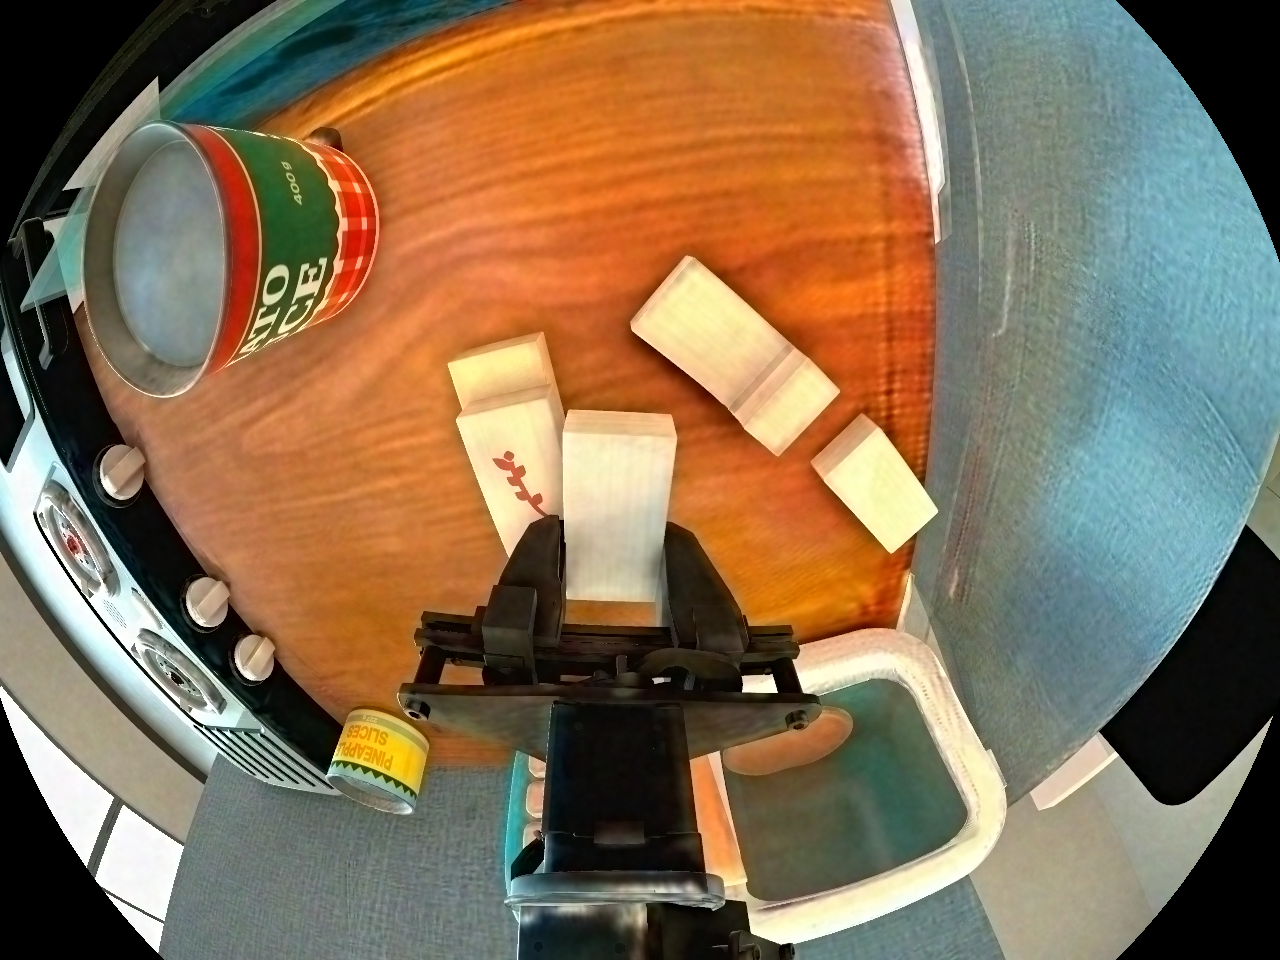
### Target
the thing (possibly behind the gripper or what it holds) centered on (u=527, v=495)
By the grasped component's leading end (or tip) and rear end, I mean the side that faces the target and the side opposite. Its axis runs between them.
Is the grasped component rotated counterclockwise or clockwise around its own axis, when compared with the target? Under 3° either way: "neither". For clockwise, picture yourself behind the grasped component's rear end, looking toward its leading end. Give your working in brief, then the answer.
Across its leading end, its midline runs from (568, 498) to (661, 502)
Matched to the target, that would run from (569, 507) to (661, 493)
So it's rolled about 14° clockwise
Answer: Clockwise
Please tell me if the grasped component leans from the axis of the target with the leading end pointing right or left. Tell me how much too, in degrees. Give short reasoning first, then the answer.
Leading end at (614, 500)
10 mm back along its center line: (614, 519)
If it were straight, that would be at (615, 518)
The difference has a component of 0.3 px left
At about 3.38 px/mm, that's 0.3 / 3.38 = 0.1 mm
Its rear end leans asin(0.1 / 10) = 1° that way, so its leading end points right
Answer: Right, 1°
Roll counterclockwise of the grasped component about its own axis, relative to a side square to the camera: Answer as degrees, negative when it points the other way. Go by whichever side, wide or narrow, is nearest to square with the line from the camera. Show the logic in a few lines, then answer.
Across its leading end, its midline runs from (568, 498) to (661, 502)
Square to the camera, that would run from (568, 500) to (661, 500)
So it's rolled about 2° clockwise
Answer: -2
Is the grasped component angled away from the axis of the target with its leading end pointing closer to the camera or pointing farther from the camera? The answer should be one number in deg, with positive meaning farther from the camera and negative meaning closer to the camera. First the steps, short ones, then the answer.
If it were straight, the grasped component would be seen about 33° from end-on
It's seen about 35° from end-on
Its rear end leans 35 - 33 = 2° farther from the camera, so its leading end points closer to the camera
Answer: -2
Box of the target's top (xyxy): [453, 397, 594, 572]
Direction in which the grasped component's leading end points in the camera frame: [-0.04, -0.53, 0.85]
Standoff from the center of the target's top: 2.4 mm
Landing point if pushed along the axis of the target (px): (614, 496)
